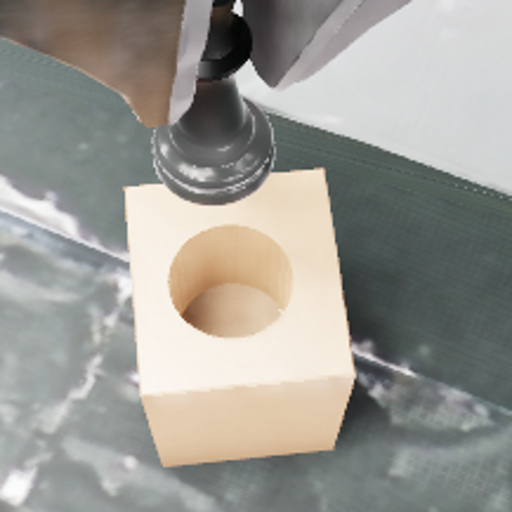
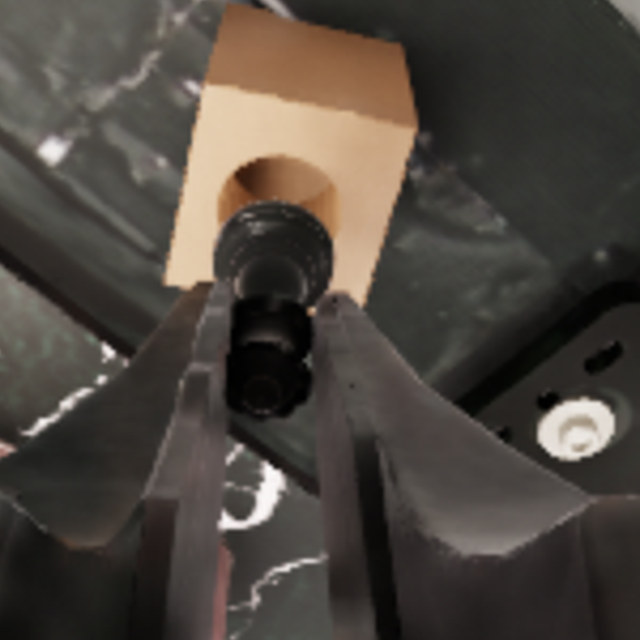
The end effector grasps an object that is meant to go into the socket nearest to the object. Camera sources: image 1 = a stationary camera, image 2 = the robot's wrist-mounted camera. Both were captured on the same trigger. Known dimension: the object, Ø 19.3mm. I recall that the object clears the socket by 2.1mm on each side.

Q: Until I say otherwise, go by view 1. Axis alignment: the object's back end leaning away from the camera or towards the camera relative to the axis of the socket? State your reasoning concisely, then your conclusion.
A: Leading end at (214, 157)
20 mm back along its center line: (207, 67)
If it were straight, that would be at (209, 75)
The difference has a component of 8.7 px away from the camera
At about 5.95 px/mm, that's 8.7 / 5.95 = 1.5 mm
Its back end leans asin(1.5 / 20) = 4° that way, so its leading end points towards the camera
Answer: Away
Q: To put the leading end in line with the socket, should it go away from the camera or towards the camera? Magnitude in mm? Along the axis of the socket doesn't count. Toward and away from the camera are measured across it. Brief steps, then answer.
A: View 1: leading end at (214, 157), socket at (230, 280)
View 2: leading end at (274, 254), socket at (279, 212)
Let g be the gap along the axis, d the offset away from view 1's camera, and s the offset to the right in view 1
s ≈ -1.9 mm
In view 1 it looks 19.6 mm out along the axis: 0.45 g + 0.89 d + 0.01 s = 19.6
In view 2 it looks 6.7 mm out along the axis: 0.48 g - 0.86 d + 0.18 s = 6.7
Solving: g = 28.4 mm, d = 7.7 mm
Answer: 7.7 mm towards
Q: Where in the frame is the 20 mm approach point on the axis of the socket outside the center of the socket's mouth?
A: (228, 226)
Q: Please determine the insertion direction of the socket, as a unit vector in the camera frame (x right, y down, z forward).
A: [0.00, 0.31, 0.95]
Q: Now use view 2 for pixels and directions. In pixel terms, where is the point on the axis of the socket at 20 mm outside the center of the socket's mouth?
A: (274, 268)
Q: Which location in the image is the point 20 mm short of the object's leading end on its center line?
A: (268, 317)
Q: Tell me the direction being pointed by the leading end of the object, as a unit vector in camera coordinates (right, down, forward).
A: [0.02, -0.41, 0.91]
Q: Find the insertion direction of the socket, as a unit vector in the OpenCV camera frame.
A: [0.02, -0.48, 0.88]
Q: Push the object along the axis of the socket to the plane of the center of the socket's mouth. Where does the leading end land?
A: (280, 174)
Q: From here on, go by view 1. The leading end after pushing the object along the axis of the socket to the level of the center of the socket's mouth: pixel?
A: (219, 244)
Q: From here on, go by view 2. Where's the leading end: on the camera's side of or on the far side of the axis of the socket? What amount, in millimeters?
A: 7.9 mm to the camera's side
